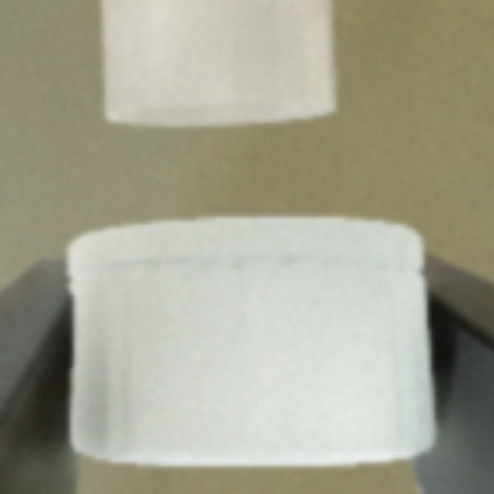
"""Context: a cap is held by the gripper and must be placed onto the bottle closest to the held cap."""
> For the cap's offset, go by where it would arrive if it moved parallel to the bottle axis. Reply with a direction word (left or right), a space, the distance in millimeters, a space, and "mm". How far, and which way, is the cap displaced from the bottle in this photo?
right 1.8 mm
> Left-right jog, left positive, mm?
1.8 mm
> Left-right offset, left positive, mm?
-1.8 mm
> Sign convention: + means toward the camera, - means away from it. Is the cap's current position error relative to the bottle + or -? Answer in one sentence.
The error is +.
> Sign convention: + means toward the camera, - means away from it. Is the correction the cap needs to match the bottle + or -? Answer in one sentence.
The correction is -.
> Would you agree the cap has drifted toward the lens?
Yes
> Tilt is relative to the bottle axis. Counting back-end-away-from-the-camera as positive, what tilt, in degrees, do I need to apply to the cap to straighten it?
8 degrees
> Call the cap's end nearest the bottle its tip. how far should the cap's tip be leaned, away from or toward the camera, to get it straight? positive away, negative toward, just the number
-8°
